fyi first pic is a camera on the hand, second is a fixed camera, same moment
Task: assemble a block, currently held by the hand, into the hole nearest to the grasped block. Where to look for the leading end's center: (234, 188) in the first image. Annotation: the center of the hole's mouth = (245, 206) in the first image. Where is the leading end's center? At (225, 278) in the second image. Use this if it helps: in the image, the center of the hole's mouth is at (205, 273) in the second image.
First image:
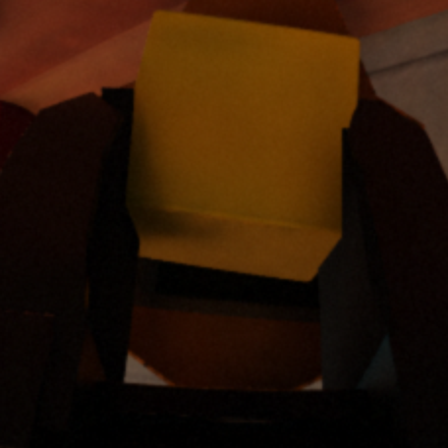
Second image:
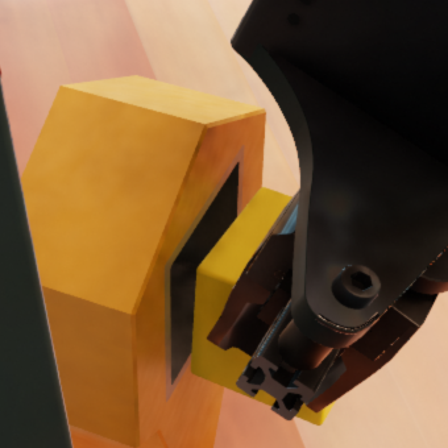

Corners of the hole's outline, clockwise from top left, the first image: (163, 113), (345, 126), (337, 309), (136, 291)
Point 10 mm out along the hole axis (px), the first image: (244, 188)
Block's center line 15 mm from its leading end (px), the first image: (238, 154)
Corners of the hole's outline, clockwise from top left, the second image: (239, 159), (234, 278), (171, 386), (170, 267)
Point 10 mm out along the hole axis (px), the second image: (251, 287)
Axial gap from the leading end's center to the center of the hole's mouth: 3.6 mm
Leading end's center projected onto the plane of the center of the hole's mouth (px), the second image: (208, 274)
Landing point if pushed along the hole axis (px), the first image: (235, 195)
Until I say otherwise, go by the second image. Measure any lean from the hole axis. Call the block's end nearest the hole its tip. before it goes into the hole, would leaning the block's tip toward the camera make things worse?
no
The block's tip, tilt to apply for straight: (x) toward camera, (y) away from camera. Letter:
x
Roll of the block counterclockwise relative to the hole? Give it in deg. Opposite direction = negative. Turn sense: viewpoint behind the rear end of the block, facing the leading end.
-3
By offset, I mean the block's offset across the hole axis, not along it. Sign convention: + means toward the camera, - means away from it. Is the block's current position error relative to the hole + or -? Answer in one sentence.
The error is -.
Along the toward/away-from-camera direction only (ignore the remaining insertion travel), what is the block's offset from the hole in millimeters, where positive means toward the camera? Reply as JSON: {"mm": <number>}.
{"mm": -2.8}
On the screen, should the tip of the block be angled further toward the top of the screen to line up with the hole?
No
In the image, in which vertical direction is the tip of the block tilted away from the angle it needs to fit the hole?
Up
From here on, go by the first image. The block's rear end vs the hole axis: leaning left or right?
Right
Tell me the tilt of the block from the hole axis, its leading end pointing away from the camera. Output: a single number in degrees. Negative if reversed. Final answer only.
0
